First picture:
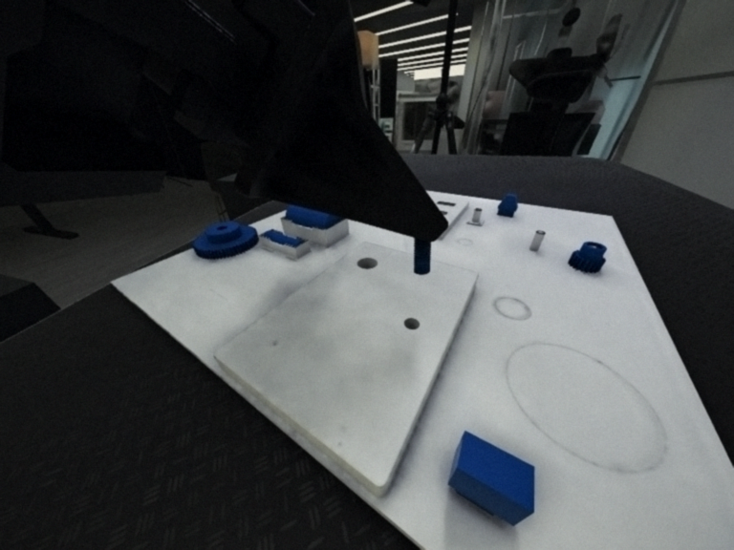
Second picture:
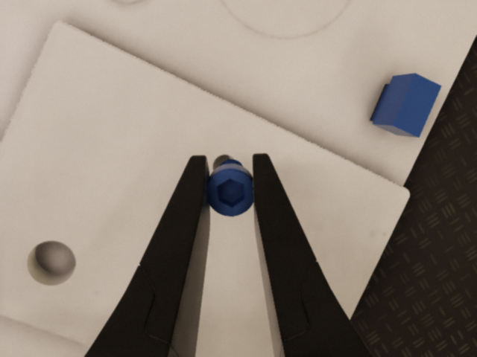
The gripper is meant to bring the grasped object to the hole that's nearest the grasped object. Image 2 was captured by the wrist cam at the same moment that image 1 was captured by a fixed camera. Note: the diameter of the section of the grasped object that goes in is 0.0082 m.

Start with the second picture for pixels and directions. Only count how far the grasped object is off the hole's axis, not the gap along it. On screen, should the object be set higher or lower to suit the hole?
lower
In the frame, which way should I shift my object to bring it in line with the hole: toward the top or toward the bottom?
bottom
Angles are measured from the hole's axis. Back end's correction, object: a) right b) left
a
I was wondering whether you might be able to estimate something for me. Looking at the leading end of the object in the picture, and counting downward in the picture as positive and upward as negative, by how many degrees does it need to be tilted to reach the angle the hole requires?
+4°
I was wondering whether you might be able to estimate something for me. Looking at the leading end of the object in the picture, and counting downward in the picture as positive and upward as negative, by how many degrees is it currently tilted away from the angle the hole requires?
-4°
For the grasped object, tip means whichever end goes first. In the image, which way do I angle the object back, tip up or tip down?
Tip down
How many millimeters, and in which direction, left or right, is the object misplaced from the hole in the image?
3.3 mm, left
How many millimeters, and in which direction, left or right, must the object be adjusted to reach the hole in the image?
3.3 mm, right
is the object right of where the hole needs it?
no
